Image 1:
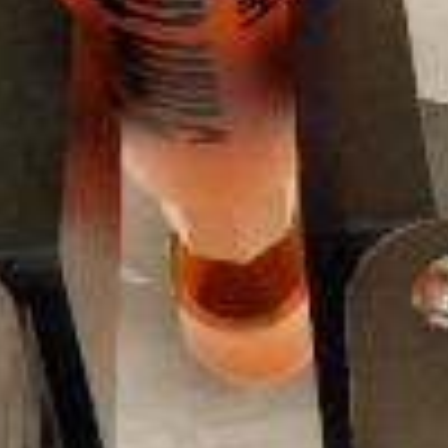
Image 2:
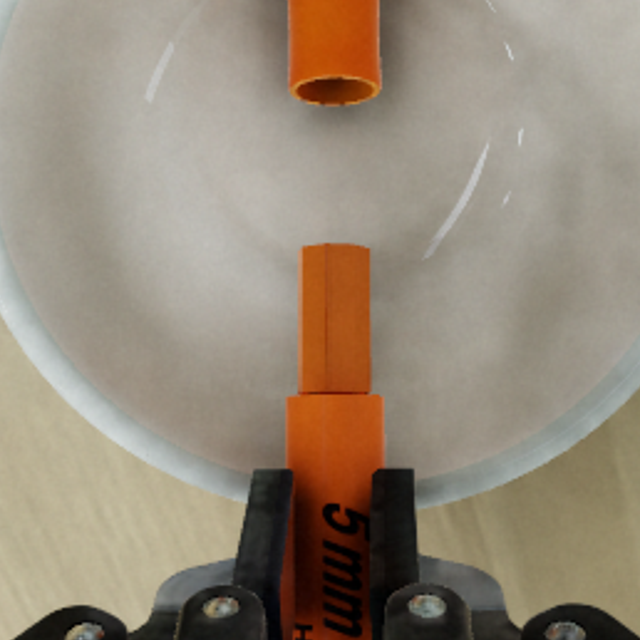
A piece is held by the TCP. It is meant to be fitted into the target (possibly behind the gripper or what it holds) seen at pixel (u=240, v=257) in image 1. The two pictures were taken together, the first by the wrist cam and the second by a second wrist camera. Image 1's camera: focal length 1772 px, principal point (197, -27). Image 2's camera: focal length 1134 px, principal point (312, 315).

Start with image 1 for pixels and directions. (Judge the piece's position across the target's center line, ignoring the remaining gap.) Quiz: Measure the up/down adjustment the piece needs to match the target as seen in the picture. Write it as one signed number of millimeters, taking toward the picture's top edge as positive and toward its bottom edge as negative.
+1.8 mm
